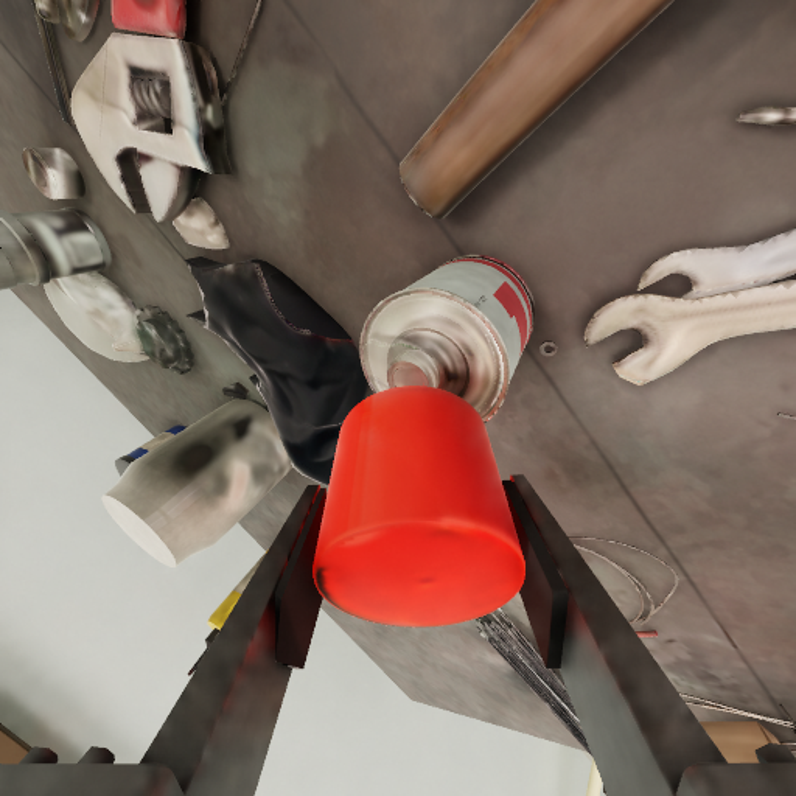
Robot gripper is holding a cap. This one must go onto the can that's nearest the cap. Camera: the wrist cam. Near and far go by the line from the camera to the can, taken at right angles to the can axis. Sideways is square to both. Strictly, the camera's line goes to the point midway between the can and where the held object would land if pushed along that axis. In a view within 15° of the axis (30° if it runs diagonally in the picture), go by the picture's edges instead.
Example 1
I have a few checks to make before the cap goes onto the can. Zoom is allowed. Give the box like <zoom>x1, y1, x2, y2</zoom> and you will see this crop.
<zoom>200, 360, 500, 660</zoom>
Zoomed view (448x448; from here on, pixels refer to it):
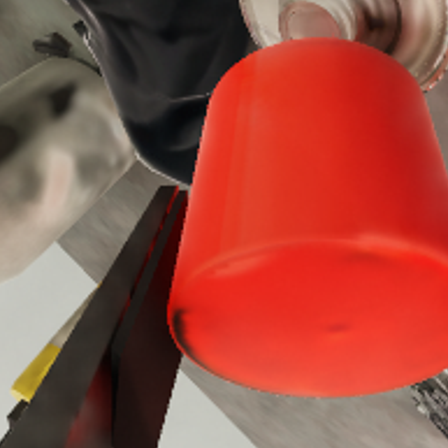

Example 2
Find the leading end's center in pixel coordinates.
x=317, y=129

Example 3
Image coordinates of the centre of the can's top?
x=309, y=33

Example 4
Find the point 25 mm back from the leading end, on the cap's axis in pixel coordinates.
x=320, y=210

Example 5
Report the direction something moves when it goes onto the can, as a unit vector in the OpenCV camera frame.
[0.44, -0.50, 0.75]

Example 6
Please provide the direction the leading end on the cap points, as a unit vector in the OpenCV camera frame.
[0.01, -0.58, 0.81]

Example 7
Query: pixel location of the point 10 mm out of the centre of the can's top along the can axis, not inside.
x=293, y=50

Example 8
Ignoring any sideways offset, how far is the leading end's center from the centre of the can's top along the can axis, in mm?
23.4 mm

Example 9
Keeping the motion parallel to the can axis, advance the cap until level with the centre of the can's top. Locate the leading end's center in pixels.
x=350, y=80

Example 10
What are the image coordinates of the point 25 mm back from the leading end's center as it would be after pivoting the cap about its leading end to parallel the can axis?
x=270, y=198

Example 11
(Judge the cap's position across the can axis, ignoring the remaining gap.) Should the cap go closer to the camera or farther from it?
Closer

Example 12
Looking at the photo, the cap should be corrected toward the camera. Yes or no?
Yes

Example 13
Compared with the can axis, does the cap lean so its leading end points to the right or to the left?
Left
